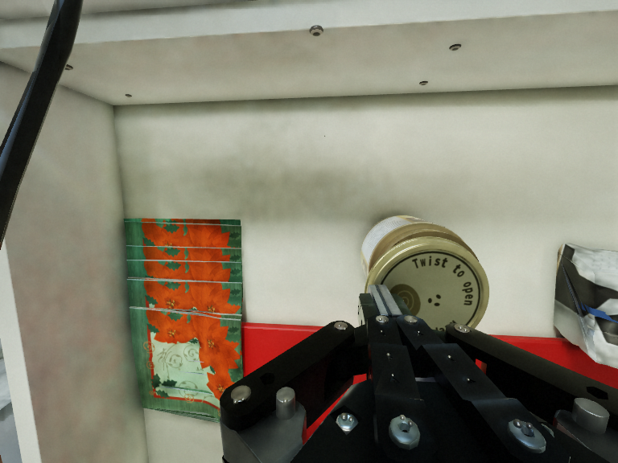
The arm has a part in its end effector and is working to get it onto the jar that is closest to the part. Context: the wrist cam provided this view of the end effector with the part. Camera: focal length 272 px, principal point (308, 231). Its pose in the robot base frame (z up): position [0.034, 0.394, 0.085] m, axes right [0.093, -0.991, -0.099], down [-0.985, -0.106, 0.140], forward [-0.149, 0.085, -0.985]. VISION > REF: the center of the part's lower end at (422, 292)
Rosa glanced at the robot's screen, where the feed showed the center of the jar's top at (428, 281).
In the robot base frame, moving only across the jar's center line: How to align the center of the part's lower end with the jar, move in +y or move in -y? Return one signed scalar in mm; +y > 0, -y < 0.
-5.2

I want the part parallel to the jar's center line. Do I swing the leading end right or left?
Right

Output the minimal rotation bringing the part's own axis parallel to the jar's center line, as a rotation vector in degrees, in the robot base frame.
[-4, 5, 0]

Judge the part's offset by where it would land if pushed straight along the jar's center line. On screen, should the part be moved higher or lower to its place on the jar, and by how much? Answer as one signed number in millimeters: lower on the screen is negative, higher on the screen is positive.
+4.9 mm

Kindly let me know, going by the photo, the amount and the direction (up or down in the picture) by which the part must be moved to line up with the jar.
Up, 4.9 mm

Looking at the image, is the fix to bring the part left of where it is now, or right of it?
The fix is to bring it right.

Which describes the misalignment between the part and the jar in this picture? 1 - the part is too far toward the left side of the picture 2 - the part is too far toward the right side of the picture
1

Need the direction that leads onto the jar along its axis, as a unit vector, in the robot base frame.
[0.00, 0.00, -1.00]

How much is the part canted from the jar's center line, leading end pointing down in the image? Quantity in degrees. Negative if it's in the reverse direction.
-5

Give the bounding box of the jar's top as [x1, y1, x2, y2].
[376, 231, 482, 329]

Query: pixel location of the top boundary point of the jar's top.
(431, 230)

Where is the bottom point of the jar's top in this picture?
(425, 329)

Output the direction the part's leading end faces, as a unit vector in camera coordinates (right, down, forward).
[0.04, -0.23, 0.97]

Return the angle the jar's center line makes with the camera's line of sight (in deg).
25°

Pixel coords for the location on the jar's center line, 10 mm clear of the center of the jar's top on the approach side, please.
(434, 286)

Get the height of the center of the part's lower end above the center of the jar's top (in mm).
8.0 mm

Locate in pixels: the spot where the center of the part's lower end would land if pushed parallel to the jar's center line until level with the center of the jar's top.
(419, 288)
